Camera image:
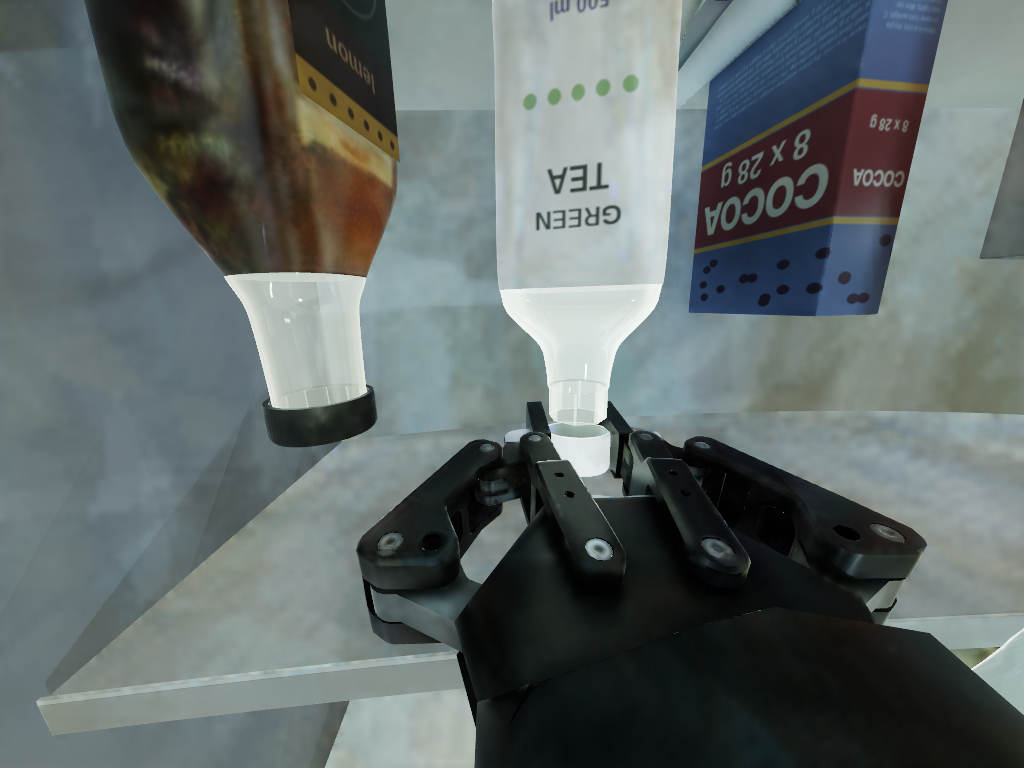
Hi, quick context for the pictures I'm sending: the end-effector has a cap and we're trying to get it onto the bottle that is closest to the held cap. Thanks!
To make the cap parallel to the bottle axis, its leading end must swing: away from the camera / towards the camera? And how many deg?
towards, 6.8°
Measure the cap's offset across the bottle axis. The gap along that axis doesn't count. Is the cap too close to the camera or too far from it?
Too far
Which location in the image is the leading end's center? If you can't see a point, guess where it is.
(576, 429)
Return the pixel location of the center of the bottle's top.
(577, 415)
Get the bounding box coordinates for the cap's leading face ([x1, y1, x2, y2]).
[542, 421, 610, 439]
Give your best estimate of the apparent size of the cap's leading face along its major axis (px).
68 px
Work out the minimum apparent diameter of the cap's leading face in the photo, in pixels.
17 px
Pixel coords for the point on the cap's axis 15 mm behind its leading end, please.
(575, 461)
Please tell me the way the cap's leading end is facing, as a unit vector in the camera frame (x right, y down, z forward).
[-0.01, -0.99, -0.12]
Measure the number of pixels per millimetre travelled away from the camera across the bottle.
0.7
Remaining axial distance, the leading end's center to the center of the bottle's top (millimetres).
7.4 mm
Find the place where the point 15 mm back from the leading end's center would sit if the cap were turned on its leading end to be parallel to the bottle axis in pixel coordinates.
(575, 459)
